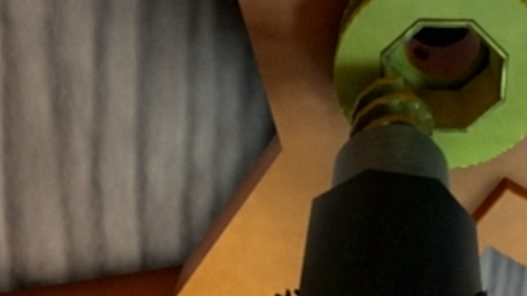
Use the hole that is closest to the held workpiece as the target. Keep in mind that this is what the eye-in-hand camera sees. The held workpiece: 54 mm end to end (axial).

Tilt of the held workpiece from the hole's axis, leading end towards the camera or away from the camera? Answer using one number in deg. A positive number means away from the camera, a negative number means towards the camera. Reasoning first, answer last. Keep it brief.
If it were straight, the held workpiece would be seen about 29° from end-on
It's seen about 36° from end-on
Its back end leans 36 - 29 = 7° away from the camera, so its leading end points towards the camera
Answer: -7
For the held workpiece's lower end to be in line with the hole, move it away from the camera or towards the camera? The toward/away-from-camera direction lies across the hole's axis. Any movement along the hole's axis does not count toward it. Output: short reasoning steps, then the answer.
Leading end at (392, 105), hole at (443, 78)
Gap along the axis ≈ 2.2 mm
Pushed straight in, it lands at (392, 98)
Its miss has a component of 18.6 px away from the camera
Scale that way ≈ 5.73 px/mm
Offset = 18.6 / 5.73 = 3.2 mm
Answer: Towards
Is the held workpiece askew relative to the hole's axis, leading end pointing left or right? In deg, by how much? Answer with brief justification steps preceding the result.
Leading end at (392, 105)
30 mm back along its center line: (388, 246)
If it were straight, that would be at (390, 223)
The difference has a component of 2.8 px left
At about 8.13 px/mm, that's 2.8 / 8.13 = 0.3 mm
Its back end leans asin(0.3 / 30) = 1° that way, so its leading end points right
Answer: 1 degree right
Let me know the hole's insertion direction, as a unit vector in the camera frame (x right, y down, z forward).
[0.00, -0.44, 0.90]
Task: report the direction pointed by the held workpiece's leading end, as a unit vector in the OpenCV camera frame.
[0.01, -0.54, 0.84]
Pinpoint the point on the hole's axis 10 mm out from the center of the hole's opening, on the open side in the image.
(446, 109)
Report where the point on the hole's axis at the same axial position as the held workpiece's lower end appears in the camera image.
(443, 85)
